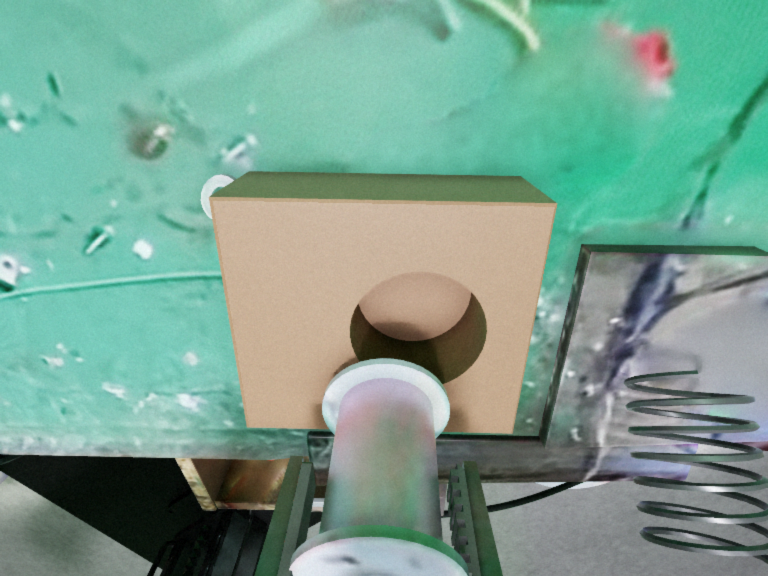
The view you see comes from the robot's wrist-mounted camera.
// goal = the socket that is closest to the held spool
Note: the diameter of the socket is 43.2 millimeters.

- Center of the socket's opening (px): [418, 334]
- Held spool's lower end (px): [385, 406]
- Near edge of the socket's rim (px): [417, 271]
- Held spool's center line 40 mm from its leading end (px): [382, 526]
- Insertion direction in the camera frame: [0.02, -0.44, 0.90]
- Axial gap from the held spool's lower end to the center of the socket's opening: 0.47 cm
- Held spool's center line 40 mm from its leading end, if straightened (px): [383, 517]
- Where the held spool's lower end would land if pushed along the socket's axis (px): [386, 397]

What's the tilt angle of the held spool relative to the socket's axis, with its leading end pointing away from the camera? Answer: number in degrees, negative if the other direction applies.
-5

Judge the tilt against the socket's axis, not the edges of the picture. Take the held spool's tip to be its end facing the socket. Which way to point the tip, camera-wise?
Away from the camera.

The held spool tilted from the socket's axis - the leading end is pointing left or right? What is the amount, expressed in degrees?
Right, 1°

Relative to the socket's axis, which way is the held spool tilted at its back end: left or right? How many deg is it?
Left, 1°

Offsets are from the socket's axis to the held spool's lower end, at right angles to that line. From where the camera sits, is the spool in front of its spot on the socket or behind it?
behind
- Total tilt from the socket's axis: 5°
